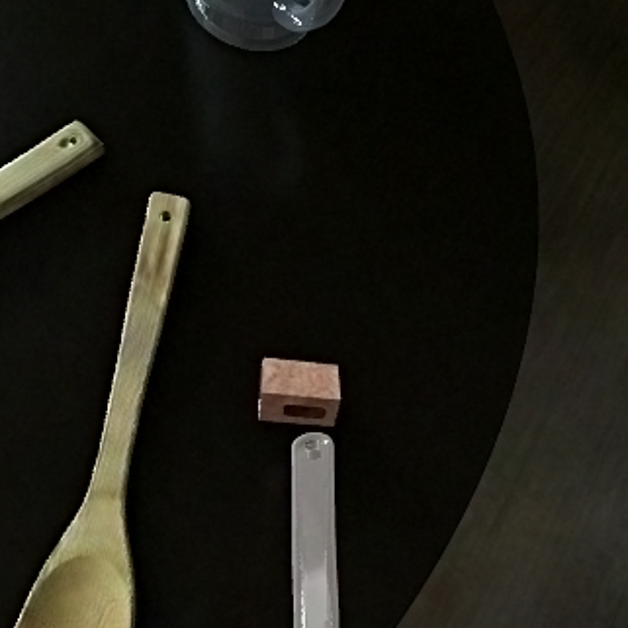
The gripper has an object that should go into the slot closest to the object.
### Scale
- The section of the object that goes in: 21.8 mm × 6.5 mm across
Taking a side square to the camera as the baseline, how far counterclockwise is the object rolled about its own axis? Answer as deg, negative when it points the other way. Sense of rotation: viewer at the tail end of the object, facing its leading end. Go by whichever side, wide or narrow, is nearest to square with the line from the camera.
6.3

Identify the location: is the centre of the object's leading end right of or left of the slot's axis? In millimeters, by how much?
4 mm right

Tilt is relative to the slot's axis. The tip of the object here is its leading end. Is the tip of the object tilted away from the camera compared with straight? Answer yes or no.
yes

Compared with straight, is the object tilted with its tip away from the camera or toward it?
It's tilted with its tip away from the camera.

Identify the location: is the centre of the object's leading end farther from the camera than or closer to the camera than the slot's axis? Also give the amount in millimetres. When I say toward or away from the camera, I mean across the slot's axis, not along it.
0 mm

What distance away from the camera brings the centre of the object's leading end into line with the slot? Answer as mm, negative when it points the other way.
0

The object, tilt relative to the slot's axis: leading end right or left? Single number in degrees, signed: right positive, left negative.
0.3

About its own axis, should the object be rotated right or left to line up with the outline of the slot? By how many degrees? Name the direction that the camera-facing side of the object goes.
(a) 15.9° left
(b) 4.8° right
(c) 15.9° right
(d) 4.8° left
c

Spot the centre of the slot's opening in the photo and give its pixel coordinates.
x=304, y=411

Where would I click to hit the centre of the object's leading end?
x=312, y=435

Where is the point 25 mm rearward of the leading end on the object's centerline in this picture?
x=313, y=466

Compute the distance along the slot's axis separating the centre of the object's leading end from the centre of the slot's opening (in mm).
18

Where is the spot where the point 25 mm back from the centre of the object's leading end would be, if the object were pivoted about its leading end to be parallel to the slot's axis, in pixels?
x=313, y=471

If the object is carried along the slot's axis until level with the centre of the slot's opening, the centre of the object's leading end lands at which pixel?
x=311, y=411
